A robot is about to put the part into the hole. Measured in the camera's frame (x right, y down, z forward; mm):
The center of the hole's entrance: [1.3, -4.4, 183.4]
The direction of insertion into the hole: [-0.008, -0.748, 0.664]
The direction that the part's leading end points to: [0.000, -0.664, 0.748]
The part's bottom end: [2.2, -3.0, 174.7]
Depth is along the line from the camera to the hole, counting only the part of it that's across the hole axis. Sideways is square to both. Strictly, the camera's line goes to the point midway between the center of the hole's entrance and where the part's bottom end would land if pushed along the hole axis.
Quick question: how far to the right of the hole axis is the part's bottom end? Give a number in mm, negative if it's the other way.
1.0
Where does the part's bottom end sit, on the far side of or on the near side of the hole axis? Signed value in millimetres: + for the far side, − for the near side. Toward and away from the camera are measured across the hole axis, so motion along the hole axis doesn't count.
-5.5
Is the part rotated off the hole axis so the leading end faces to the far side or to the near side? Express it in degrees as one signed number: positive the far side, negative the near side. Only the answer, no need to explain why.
6.8
